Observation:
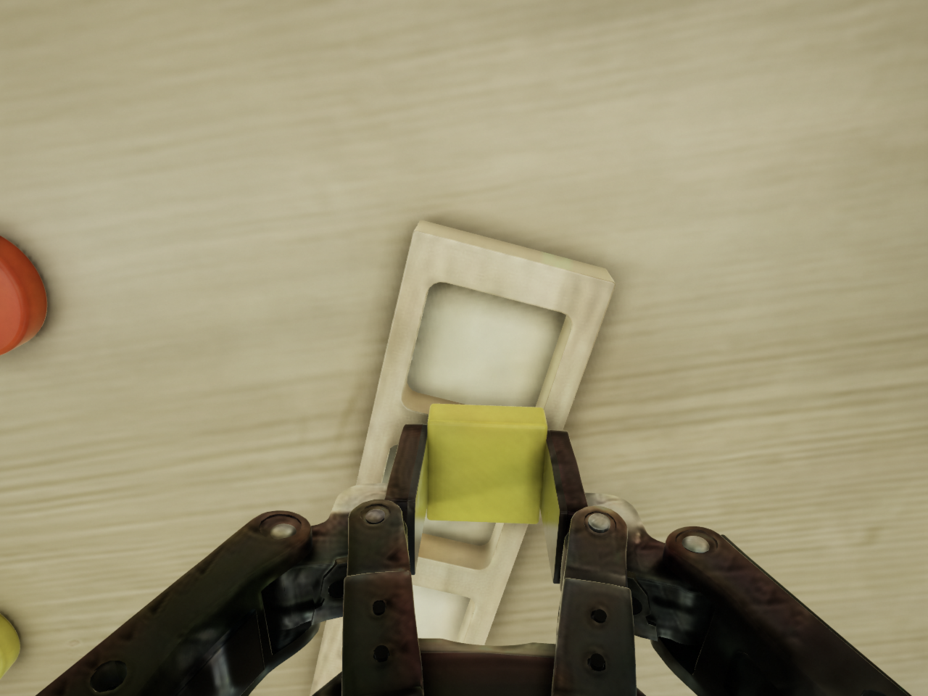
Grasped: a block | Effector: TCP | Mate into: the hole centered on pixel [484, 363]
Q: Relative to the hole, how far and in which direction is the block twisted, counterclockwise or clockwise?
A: It's twisted 13° counterclockwise.

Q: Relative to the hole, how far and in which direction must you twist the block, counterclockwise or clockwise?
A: Twist it 13° clockwise.

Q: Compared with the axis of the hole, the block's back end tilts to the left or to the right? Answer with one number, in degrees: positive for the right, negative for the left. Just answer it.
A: 1

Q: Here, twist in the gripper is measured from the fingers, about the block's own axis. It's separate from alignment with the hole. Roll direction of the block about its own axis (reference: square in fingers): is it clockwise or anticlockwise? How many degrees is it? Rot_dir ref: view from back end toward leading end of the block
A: 1° clockwise

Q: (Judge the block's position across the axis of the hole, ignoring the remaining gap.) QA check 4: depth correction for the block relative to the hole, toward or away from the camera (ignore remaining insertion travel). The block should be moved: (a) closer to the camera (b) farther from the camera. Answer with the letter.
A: a

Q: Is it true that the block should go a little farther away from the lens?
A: No

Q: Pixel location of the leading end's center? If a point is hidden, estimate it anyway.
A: (484, 453)

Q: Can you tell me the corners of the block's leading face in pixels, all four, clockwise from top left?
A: (430, 401), (544, 405), (535, 502), (429, 498)

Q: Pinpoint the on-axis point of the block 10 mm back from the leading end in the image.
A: (485, 473)

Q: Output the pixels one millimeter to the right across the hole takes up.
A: 3.7

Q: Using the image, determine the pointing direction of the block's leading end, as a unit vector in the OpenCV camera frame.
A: [0.02, -0.38, 0.92]

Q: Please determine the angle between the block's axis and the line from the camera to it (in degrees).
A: 32

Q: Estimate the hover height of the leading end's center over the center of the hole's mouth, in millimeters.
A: 3.2

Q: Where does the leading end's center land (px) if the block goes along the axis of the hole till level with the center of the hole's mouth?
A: (484, 447)
